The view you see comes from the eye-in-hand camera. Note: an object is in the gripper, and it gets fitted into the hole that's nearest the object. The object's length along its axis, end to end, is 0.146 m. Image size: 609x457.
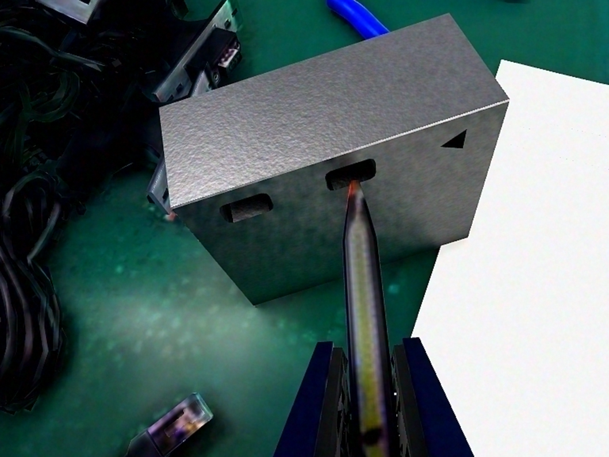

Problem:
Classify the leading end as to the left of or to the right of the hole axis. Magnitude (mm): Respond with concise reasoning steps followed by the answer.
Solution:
Leading end at [354, 180], hole at [350, 175]
Gap along the axis ≈ 2.3 mm
Pushed straight in, it lands at [352, 175]
Its miss has a component of 1.6 px right
Scale that way ≈ 3.36 px/mm
Offset = 1.6 / 3.36 = 0.5 mm
=> right, 0.5 mm
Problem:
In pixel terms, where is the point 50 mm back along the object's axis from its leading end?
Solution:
[368, 350]
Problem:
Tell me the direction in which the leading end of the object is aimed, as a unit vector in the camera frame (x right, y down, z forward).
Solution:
[-0.01, -0.88, 0.47]
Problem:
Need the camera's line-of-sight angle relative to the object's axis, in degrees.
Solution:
56°
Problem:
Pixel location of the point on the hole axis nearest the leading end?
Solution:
[353, 181]
